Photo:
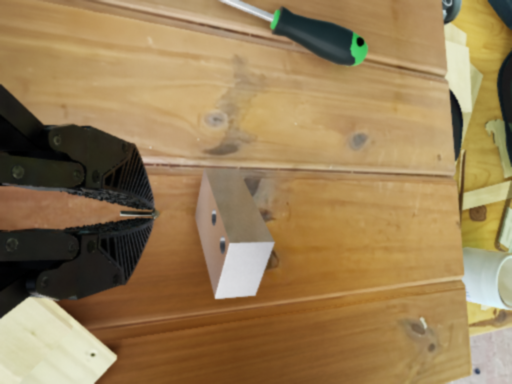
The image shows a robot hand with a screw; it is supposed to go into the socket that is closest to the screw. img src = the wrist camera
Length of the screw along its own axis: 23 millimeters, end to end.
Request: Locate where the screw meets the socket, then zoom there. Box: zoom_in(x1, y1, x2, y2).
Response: zoom_in(110, 140, 250, 280)
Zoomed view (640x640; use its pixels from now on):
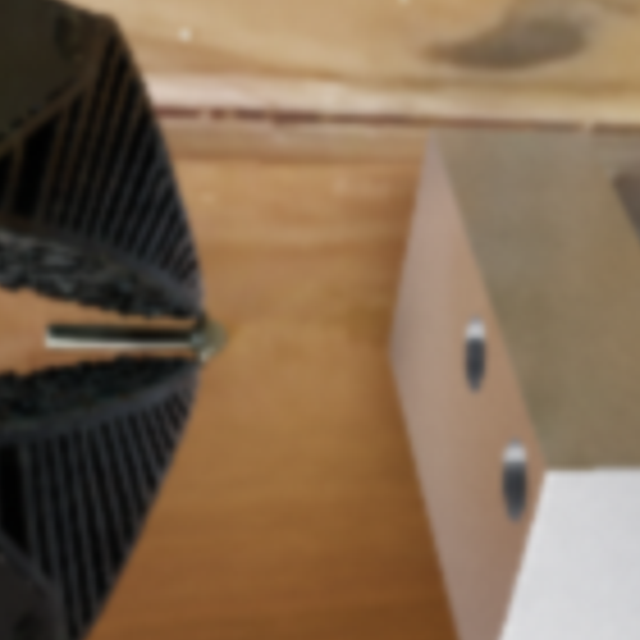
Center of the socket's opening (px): x=475, y=354
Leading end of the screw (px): x=227, y=338
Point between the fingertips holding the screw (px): x=152, y=336
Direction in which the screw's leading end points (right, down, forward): [0.93, 0.04, 0.36]
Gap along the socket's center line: 34 mm
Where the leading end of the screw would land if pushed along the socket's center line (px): x=469, y=341
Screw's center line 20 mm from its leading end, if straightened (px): x=69, y=336
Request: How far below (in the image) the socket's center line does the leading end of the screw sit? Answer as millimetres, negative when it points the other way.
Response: -2
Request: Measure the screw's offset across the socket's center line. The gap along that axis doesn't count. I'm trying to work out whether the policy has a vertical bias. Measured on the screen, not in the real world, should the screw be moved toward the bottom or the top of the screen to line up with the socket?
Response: Bottom
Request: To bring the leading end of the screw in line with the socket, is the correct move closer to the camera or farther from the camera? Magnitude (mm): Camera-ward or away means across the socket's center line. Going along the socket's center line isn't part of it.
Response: Can't tell exactly from this view: probably between 10 mm closer and 0 mm. I'd look again from closer, or from another side.
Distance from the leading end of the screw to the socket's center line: 4 mm
